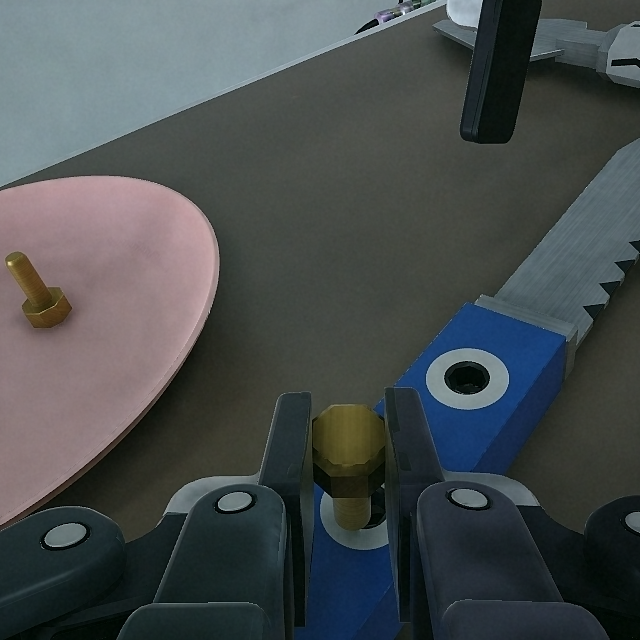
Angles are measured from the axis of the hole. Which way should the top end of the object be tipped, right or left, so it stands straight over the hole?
It should be tipped left.
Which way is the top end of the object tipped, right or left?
It's tipped right.
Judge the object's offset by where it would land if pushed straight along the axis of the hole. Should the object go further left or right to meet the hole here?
right
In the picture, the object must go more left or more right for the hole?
More right
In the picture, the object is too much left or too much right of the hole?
Too much left
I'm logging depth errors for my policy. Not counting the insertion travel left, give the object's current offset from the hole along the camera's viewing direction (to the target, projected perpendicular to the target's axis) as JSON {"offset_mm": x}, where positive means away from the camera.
{"offset_mm": -3.7}
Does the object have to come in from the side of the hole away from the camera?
No
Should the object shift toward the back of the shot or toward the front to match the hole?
Toward the back
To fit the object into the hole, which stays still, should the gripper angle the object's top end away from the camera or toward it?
Angle the top end 2.5 degrees away from the camera.
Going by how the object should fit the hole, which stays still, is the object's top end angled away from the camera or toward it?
The top end is angled 2.5 degrees toward the camera.
